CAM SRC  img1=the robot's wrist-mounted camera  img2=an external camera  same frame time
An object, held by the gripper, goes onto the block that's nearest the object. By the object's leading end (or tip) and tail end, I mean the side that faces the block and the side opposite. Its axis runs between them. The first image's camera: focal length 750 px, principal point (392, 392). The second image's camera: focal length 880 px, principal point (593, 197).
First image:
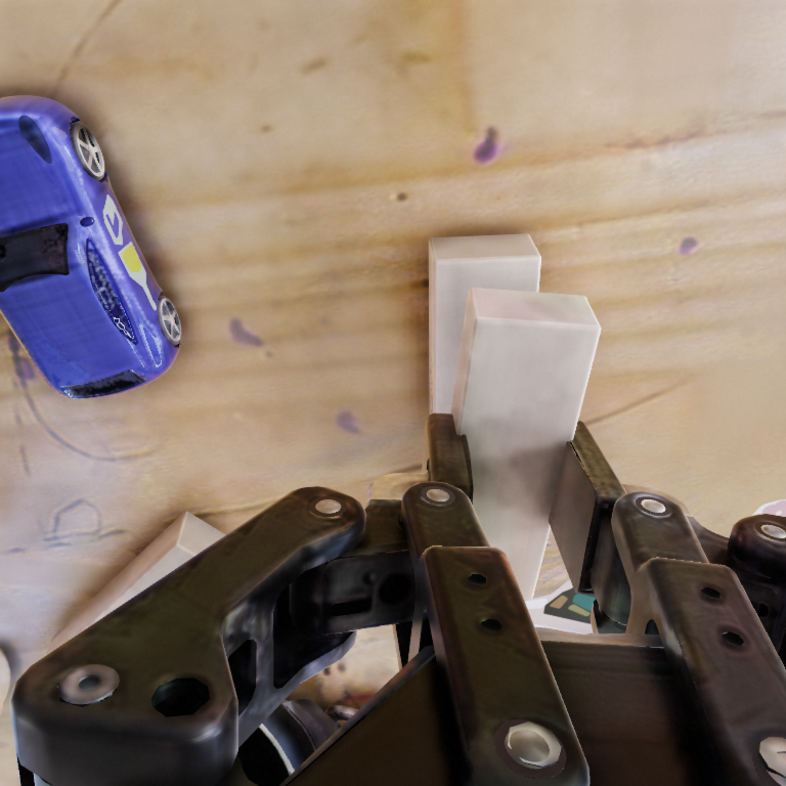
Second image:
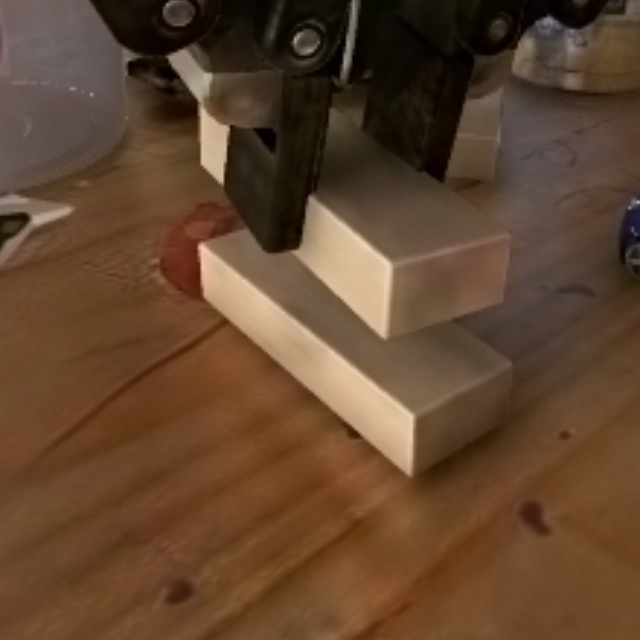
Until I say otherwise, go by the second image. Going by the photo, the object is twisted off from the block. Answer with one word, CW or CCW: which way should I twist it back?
CCW
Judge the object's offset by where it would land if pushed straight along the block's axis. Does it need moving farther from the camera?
Yes.
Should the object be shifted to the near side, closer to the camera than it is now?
No
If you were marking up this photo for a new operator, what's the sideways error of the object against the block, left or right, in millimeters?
Left, 1 mm
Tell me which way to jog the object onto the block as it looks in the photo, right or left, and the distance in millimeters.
Right, 1 millimeter
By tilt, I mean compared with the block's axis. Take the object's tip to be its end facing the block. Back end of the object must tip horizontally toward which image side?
Left
